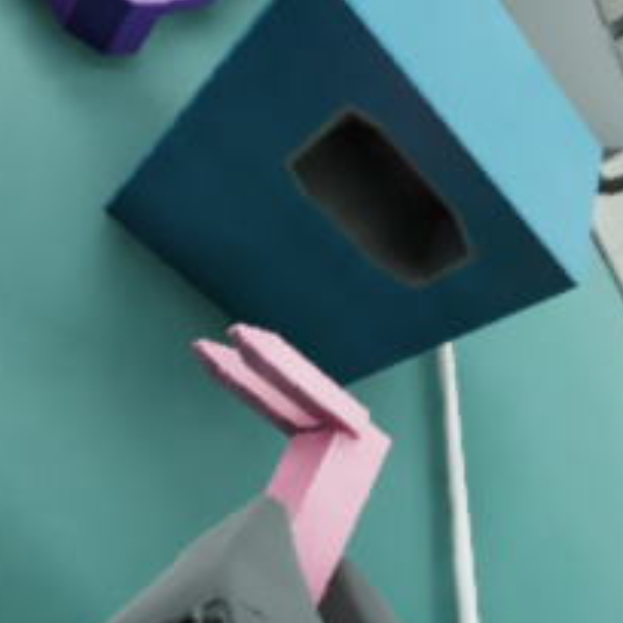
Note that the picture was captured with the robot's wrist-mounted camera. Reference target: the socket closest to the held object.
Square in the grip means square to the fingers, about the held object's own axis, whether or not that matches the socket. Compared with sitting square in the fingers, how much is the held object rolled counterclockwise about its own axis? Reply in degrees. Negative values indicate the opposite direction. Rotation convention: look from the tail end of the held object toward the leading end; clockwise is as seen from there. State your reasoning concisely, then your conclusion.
Across its leading end, its midline runs from (220, 324) to (367, 442)
Square in the fingers, that would run from (218, 324) to (369, 442)
So it's rolled about 2° clockwise
Answer: -2
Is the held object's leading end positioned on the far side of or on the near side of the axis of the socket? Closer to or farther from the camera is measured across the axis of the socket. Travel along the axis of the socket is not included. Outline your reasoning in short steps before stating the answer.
Leading end at (299, 387), socket at (383, 208)
Gap along the axis ≈ 34.1 mm
Pushed straight in, it lands at (376, 218)
Its miss has a component of 11.7 px to the far side
Scale that way ≈ 5.46 px/mm
Offset = 11.7 / 5.46 = 2.1 mm
Answer: Far side
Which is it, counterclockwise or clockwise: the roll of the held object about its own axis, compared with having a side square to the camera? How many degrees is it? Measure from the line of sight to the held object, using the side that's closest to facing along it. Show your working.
Across its leading end, its midline runs from (220, 324) to (367, 442)
Square to the camera, that would run from (207, 339) to (388, 435)
So it's rolled about 26° clockwise
Answer: 26 degrees clockwise
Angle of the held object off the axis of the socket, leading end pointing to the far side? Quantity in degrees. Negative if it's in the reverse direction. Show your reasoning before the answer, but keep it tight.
Leading end at (299, 387)
10 mm back along its center line: (262, 457)
If it were straight, that would be at (269, 453)
The difference has a component of 8.0 px to the far side
At about 4.1 px/mm, that's 8.0 / 4.1 = 2.0 mm
Its tail end leans asin(2.0 / 10) = 12° that way, so its leading end points to the near side
Answer: -12
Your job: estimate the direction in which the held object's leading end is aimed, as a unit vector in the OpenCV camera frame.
[0.42, -0.83, 0.38]
